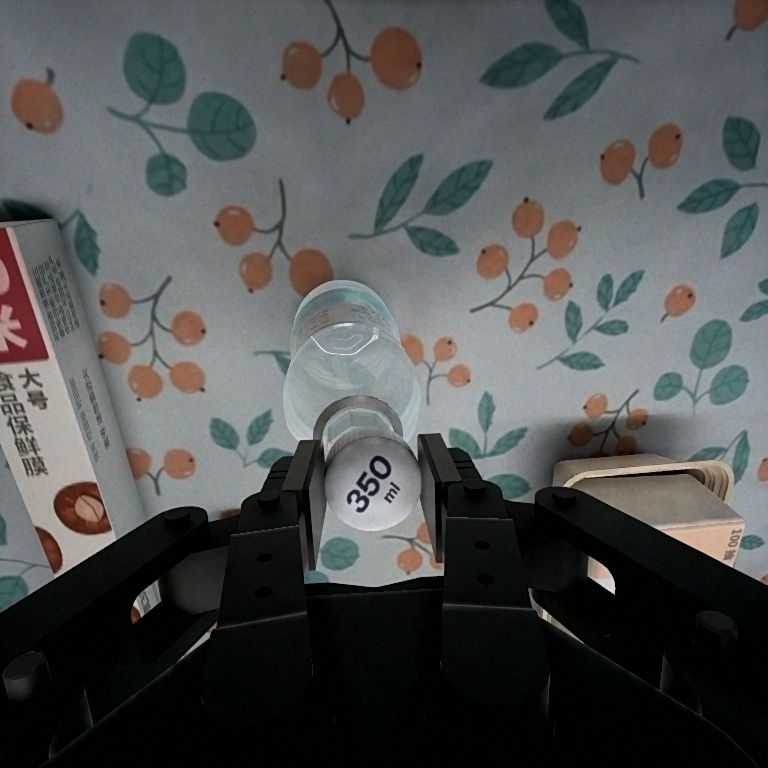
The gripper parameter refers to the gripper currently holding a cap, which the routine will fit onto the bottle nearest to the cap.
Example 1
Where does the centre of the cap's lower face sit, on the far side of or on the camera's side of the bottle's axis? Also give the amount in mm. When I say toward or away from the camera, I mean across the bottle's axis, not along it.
Far side, 2 mm
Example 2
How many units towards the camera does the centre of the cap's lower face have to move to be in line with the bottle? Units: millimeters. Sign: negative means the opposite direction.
2
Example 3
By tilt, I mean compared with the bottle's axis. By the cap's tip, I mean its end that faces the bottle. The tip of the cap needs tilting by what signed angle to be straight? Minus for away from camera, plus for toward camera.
+15°
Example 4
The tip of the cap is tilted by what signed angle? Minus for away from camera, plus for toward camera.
-15°
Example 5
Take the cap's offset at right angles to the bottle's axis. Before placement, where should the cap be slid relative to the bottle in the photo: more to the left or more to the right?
It should be slid more to the left.
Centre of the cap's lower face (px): [370, 470]
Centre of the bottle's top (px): [361, 457]
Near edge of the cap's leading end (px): [363, 426]
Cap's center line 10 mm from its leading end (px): [372, 480]
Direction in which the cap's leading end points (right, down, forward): [-0.10, -0.13, 0.99]
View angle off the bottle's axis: 31 degrees
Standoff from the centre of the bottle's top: 6 mm
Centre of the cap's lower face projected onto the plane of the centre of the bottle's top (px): [368, 460]
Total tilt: 15 degrees
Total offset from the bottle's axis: 3 mm
